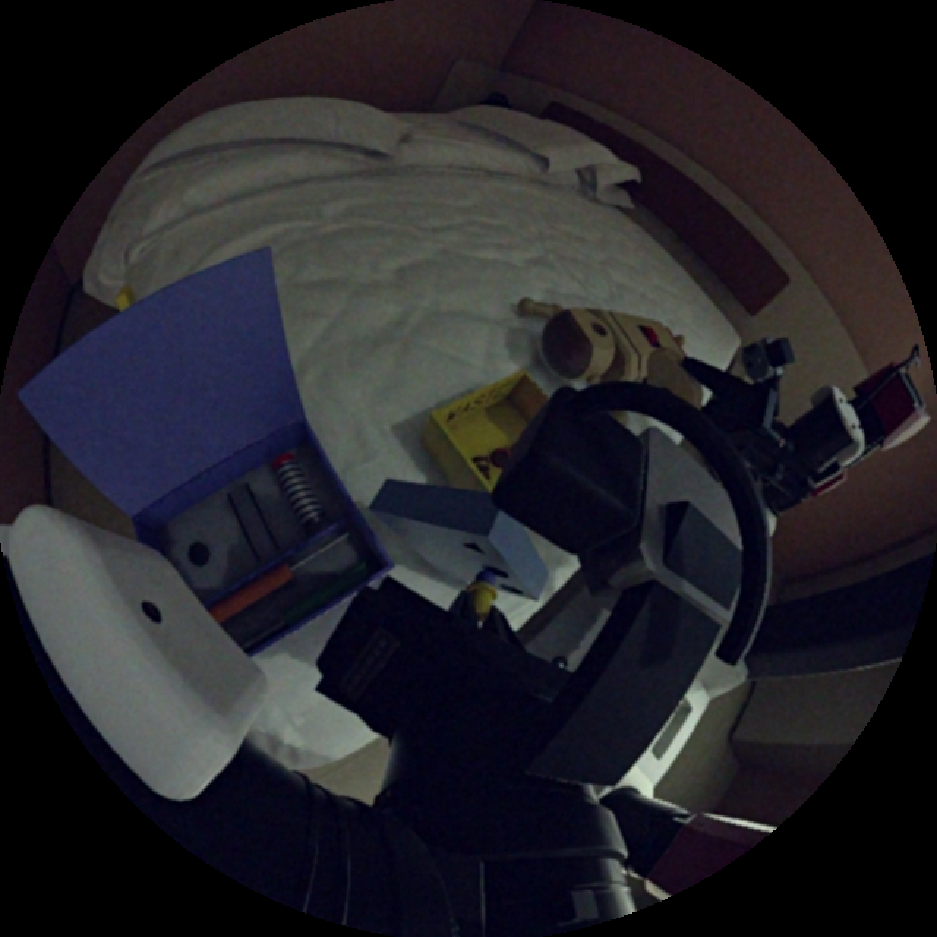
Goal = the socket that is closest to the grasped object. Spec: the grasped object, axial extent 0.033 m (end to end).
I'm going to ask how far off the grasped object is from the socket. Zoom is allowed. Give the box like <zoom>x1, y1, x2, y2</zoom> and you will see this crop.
<zoom>440, 510, 590, 660</zoom>
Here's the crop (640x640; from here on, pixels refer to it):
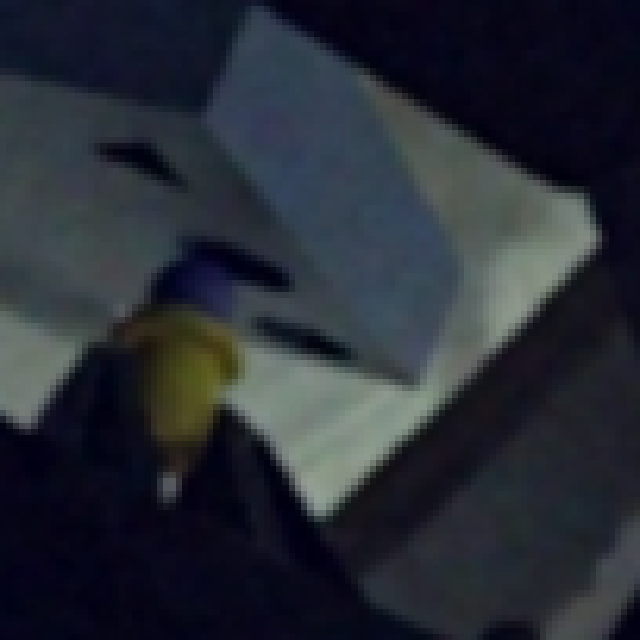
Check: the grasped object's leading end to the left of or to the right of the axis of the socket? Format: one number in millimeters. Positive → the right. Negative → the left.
-4.4
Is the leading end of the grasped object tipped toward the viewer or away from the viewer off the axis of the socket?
away
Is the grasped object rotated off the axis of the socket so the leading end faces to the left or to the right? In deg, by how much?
7 degrees left
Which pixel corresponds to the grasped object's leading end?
[196, 279]
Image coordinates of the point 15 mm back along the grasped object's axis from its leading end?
[175, 356]
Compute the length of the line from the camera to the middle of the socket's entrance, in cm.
22.2 cm
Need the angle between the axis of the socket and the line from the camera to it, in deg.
76
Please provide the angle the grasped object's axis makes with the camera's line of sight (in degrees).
52
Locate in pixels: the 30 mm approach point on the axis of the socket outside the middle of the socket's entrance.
[159, 437]
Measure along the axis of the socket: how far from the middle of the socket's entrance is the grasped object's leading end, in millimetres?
6.2 mm
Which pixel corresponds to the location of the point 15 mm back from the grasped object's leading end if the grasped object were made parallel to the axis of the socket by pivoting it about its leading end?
[157, 367]
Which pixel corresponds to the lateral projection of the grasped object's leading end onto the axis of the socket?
[219, 299]
